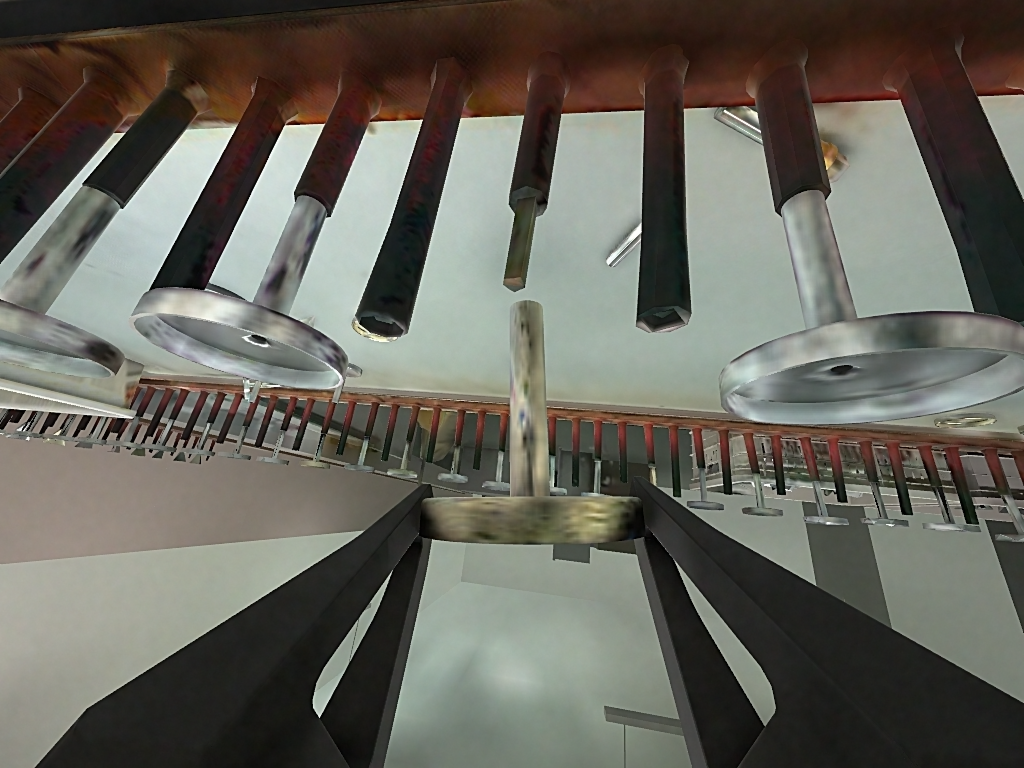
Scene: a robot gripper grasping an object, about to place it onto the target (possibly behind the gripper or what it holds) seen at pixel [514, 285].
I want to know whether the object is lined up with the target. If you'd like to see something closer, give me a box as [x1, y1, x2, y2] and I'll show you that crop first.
[460, 250, 590, 380]
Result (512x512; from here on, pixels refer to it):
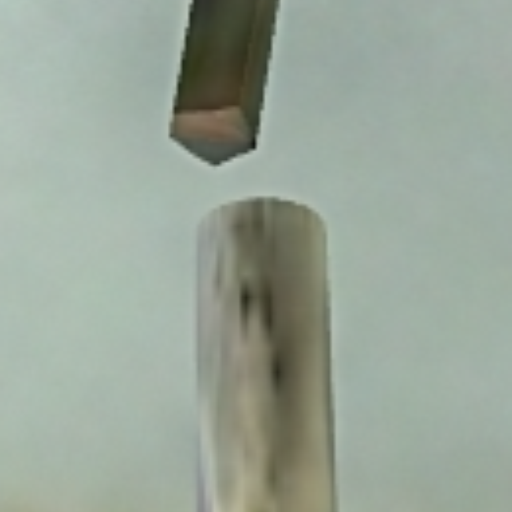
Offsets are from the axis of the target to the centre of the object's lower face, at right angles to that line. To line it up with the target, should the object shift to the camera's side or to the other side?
the camera's side
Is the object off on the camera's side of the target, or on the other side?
the other side
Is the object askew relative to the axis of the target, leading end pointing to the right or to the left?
Left
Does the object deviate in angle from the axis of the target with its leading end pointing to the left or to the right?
Left
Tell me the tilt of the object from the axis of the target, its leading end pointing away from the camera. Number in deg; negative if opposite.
-1
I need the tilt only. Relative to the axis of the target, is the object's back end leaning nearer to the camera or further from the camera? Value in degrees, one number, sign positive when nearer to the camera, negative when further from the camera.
-1
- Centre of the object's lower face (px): (260, 234)
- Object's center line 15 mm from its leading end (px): (263, 378)
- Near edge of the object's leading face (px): (266, 197)
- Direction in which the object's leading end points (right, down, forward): [0.00, -0.95, 0.33]
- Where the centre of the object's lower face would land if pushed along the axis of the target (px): (267, 174)
